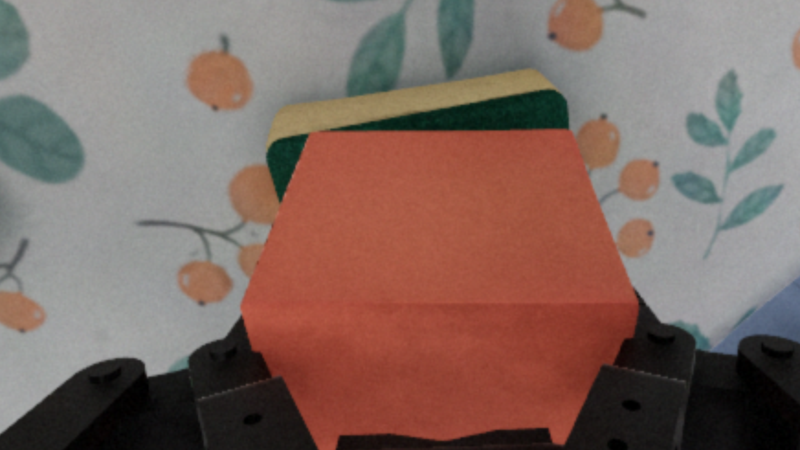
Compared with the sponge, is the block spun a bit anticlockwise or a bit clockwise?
clockwise
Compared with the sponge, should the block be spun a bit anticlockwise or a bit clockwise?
anticlockwise
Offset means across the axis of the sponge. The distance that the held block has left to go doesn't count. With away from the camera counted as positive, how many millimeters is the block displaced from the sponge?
-8.3 mm
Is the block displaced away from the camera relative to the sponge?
No
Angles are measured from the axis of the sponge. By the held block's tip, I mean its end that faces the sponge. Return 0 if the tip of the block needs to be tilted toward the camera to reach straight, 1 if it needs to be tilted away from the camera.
1
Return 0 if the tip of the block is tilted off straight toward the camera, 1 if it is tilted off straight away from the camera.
0
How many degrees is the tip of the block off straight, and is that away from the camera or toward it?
7°, toward the camera
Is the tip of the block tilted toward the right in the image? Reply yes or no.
yes
